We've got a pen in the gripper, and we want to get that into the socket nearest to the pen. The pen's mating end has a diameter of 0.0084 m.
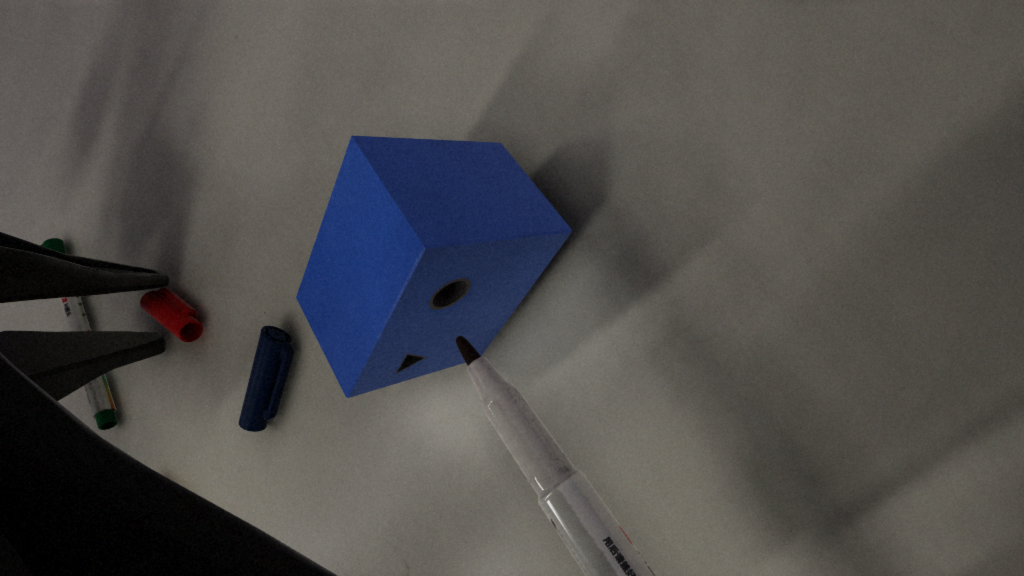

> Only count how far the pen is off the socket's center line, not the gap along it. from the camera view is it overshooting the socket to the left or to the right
to the left
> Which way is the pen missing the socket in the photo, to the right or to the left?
It's missing it to the left.
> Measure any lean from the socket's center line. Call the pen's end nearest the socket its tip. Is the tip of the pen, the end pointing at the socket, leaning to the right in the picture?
No
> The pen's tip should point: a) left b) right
b
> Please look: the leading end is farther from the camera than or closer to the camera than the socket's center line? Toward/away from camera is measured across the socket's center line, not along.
Closer
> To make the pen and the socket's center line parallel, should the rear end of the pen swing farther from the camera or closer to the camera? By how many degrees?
Closer, 4 degrees
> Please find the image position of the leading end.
(457, 337)
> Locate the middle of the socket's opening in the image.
(450, 294)
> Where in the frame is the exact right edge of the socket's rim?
(467, 283)
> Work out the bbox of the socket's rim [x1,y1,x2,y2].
[432, 281, 467, 307]
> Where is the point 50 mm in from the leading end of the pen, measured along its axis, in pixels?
(605, 553)
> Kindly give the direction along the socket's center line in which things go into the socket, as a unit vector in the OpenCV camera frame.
[-0.53, -0.75, 0.40]
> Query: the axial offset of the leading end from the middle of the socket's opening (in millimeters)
11.8 mm
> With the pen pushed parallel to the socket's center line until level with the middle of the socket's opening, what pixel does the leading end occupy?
(431, 294)
